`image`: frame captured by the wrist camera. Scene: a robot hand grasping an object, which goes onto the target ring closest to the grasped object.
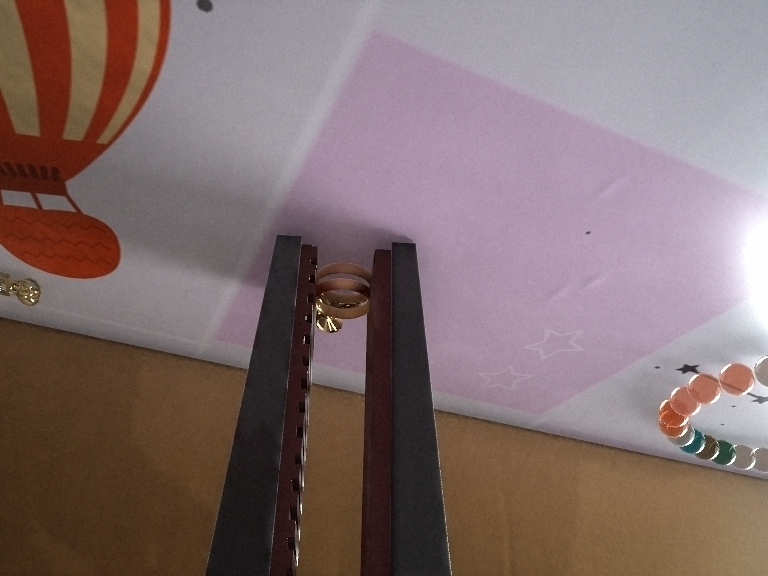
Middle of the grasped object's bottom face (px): (341, 294)
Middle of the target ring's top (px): (345, 289)
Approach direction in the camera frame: [0.04, -0.84, 0.55]
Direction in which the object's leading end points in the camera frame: [0.01, -0.84, 0.54]
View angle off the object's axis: 58°
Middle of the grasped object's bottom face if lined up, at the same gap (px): (345, 294)
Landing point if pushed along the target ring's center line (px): (341, 289)
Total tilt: 1°
